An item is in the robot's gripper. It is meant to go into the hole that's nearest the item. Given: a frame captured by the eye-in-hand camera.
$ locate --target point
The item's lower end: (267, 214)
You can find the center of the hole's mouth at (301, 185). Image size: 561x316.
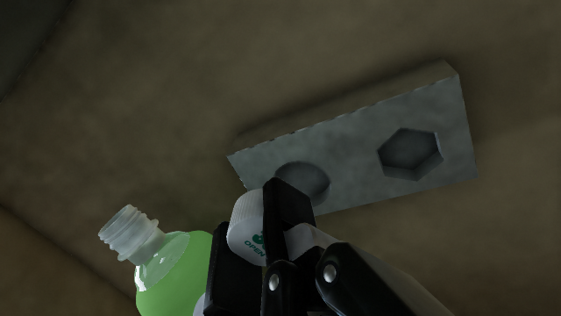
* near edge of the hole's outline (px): (307, 161)
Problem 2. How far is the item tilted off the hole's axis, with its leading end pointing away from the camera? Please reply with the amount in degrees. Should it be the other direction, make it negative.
-1
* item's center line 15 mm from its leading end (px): (263, 242)
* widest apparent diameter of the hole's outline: 59 px
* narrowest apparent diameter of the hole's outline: 47 px
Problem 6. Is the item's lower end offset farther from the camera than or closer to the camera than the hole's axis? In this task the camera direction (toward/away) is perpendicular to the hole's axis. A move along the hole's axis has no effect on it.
closer
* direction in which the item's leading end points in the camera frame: [0.07, -0.56, 0.82]
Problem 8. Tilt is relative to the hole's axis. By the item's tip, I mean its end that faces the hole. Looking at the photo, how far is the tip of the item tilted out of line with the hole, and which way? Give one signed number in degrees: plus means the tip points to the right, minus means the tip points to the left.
-6°
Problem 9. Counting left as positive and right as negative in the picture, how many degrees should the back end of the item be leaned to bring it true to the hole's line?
6°
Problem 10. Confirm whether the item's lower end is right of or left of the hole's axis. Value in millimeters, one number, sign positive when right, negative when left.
-12.4
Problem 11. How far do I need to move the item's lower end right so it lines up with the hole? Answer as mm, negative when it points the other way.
12.4
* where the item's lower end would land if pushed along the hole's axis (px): (279, 172)
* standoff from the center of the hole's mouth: 32.3 mm
